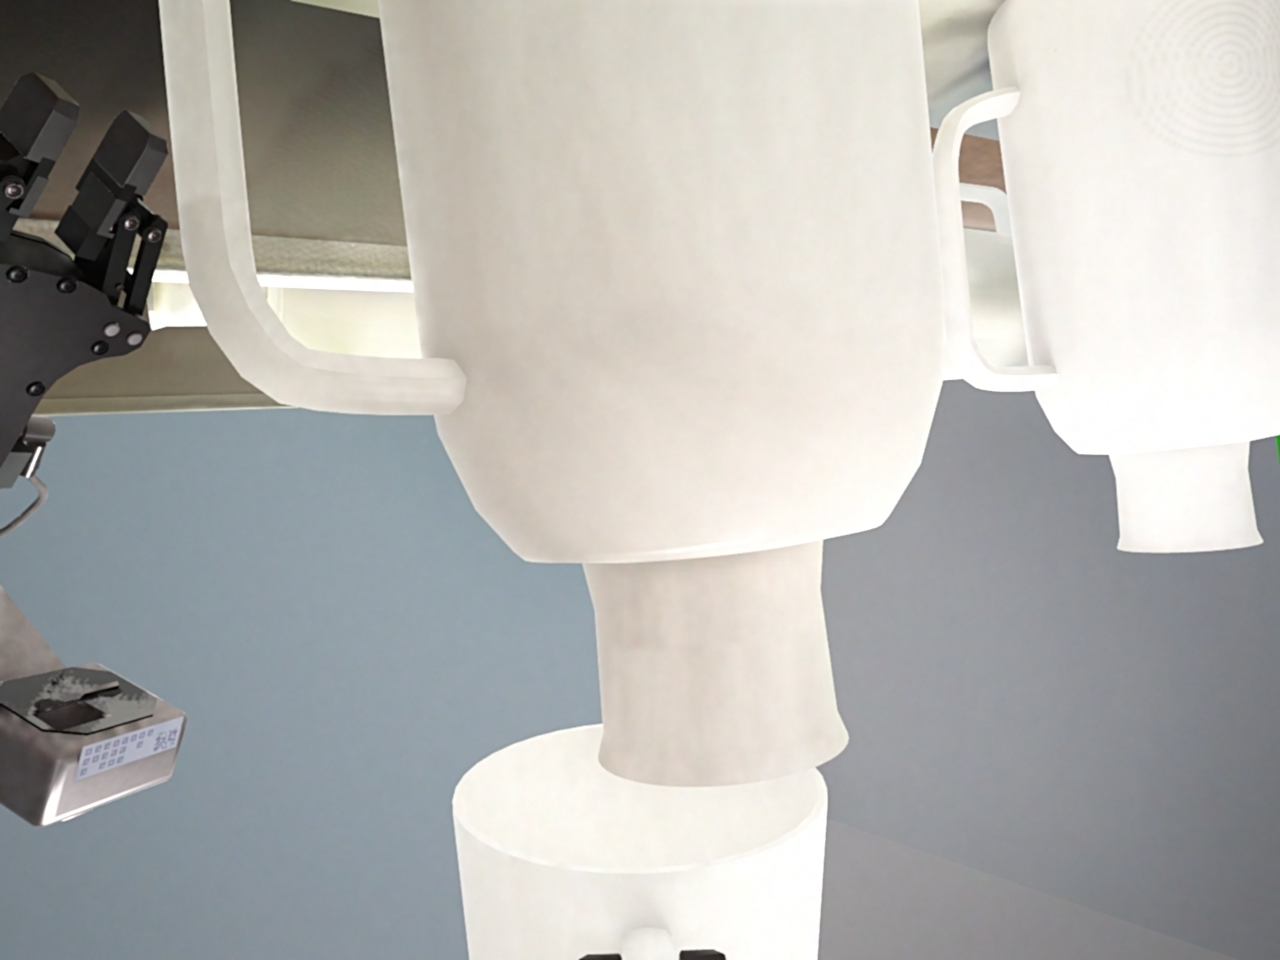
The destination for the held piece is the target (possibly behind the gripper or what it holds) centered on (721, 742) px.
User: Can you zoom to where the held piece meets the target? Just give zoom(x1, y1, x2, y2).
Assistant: zoom(210, 290, 880, 960)
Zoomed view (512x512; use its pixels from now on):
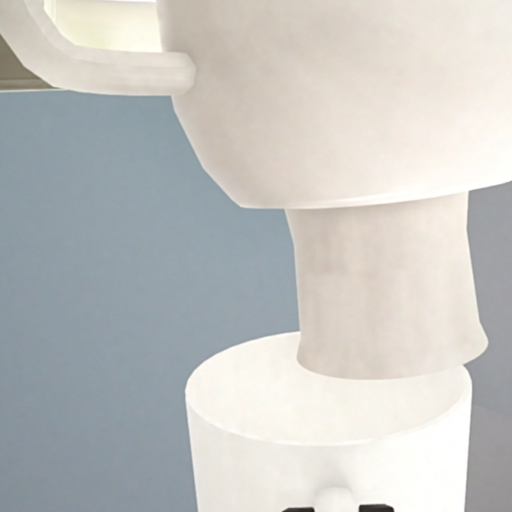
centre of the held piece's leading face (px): (328, 375)

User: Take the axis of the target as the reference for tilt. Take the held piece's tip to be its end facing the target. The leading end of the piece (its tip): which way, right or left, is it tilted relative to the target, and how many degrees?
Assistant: Right, 5°

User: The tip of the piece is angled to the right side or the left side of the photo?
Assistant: It is angled to the right side.

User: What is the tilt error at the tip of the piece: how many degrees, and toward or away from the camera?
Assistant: 3° toward the camera

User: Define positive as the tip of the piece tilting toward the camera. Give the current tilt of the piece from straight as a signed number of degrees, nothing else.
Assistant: 3

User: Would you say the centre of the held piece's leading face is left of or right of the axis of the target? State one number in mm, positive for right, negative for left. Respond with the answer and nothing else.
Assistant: -21

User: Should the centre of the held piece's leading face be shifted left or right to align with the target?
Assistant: right
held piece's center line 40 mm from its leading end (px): (331, 495)
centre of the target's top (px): (390, 345)
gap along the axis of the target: 7 mm
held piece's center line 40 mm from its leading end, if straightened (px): (341, 498)
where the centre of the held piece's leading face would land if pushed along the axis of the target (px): (326, 353)
